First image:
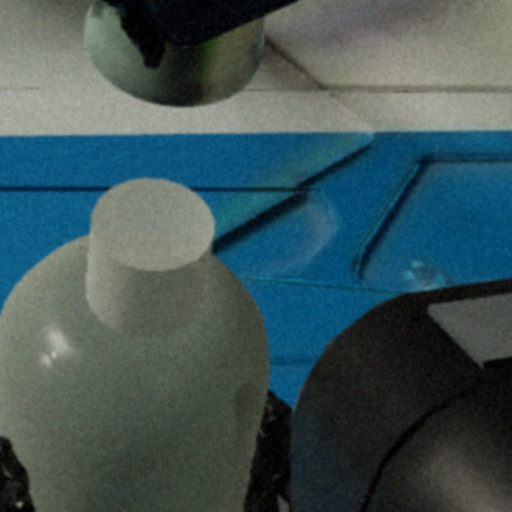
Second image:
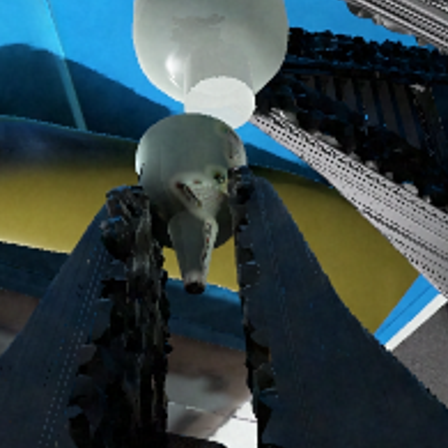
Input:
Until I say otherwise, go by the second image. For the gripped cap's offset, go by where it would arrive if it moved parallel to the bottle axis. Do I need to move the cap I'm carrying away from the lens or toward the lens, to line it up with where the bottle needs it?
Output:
I need to move it away from the lens.

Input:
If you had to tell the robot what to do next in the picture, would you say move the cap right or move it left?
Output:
I'd say move it right.

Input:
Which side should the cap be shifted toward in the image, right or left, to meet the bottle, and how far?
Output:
Right, 4.6 mm

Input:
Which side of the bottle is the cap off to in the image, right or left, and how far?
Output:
Left, 4.6 mm

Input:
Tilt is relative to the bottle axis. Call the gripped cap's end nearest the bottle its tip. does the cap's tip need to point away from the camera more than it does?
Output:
no

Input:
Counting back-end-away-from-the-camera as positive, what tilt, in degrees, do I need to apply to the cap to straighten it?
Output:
4 degrees

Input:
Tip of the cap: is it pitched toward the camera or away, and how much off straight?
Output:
Away, 4°
